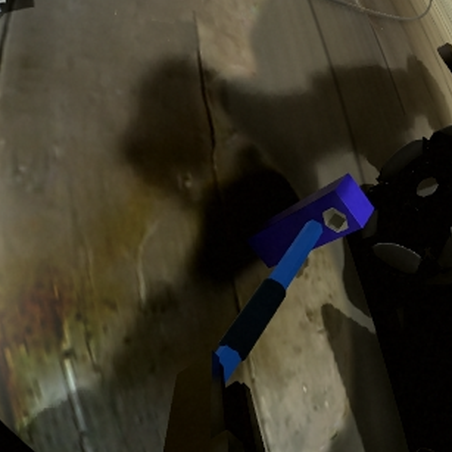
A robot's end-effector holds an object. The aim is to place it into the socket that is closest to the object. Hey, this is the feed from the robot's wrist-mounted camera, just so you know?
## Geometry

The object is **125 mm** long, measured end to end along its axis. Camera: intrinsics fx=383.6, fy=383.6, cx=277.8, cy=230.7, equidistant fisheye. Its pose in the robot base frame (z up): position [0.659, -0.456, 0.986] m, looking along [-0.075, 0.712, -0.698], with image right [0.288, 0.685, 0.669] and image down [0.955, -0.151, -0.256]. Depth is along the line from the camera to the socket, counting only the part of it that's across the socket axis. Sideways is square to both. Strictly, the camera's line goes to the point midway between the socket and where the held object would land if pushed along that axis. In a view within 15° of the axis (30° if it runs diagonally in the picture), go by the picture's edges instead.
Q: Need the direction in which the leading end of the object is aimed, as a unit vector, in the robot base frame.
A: [-0.48, 0.88, -0.02]

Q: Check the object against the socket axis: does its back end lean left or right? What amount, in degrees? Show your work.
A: Leading end at (314, 227)
50 mm back along its center line: (268, 296)
If it were straight, that would be at (262, 292)
The difference has a component of 7.4 px right
At about 2.4 px/mm, that's 7.4 / 2.4 = 3.1 mm
Its back end leans asin(3.1 / 50) = 4° that way, so its leading end points left
So: right, 4 degrees

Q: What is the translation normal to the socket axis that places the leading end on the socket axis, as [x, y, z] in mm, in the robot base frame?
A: [6.4, 3.1, -0.1]

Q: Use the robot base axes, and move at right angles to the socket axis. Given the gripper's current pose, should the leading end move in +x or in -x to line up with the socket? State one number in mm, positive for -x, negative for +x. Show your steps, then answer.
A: Move right ≈ 6.4 mm, along [0.81, 0.39, 0.43]
Move away from the camera ≈ 3.1 mm, along [0.39, 0.19, -0.90]
x: 6.4 × 0.81 + 3.1 × 0.39 = 6.4 mm
So: -6.4

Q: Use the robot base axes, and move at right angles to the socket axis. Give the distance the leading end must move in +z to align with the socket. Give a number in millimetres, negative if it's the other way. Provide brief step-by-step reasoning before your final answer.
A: Move right ≈ 6.4 mm, along [0.81, 0.39, 0.43]
Move away from the camera ≈ 3.1 mm, along [0.39, 0.19, -0.90]
z: 6.4 × 0.43 + 3.1 × -0.9 = 0.0 mm
So: 0.0

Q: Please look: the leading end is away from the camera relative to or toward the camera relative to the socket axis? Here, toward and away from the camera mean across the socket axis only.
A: toward

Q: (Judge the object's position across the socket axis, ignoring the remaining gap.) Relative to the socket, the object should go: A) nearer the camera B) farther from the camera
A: B
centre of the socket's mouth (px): (335, 220)
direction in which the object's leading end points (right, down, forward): [0.45, -0.59, 0.67]
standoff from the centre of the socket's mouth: 17.4 mm
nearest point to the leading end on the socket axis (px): (321, 238)
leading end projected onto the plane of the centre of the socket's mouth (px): (328, 209)
